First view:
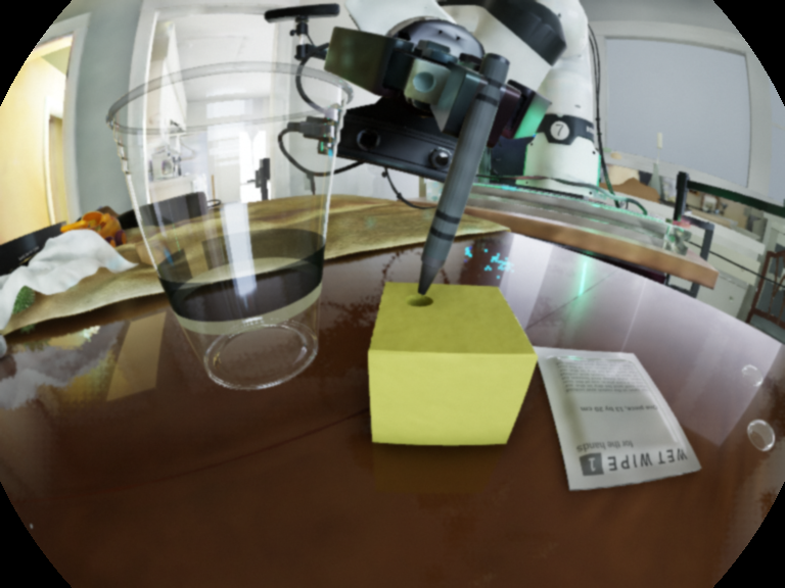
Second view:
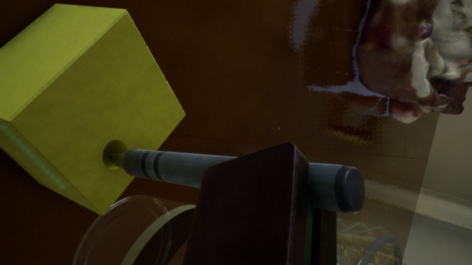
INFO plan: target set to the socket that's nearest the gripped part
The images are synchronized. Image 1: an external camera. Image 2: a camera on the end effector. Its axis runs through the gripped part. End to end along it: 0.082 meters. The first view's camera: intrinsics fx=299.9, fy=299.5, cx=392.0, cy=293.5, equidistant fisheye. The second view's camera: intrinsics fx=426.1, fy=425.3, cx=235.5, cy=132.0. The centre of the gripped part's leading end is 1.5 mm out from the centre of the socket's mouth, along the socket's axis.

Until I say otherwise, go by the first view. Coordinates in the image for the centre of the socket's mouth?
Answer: (418, 300)
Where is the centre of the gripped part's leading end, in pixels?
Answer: (421, 293)
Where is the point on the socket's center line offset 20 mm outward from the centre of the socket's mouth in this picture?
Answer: (421, 242)
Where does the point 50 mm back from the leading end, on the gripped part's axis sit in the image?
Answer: (470, 148)
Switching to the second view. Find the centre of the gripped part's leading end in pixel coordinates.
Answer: (112, 159)
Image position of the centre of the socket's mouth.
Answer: (115, 154)
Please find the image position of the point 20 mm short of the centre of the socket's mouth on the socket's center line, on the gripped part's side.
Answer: (160, 171)
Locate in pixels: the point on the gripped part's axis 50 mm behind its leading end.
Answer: (227, 171)
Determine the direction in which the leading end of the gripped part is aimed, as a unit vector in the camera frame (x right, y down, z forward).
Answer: [-0.71, -0.01, 0.70]
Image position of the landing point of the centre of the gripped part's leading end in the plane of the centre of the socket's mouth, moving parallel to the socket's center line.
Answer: (109, 158)
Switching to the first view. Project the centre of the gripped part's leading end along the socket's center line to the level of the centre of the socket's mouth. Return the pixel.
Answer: (420, 297)
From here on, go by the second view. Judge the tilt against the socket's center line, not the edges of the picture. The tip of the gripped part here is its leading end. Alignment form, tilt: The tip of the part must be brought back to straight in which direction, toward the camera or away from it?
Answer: The tip must be brought back 12.9° toward the camera.
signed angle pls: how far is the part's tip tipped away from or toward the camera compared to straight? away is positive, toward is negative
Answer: +12.9°
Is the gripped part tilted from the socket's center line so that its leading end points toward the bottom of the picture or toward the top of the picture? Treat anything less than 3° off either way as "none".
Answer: Down
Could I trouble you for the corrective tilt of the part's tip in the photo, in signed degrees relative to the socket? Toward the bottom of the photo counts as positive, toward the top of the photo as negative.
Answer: -7.9°
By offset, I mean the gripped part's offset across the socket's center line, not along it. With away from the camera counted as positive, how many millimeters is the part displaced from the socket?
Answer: -1.7 mm
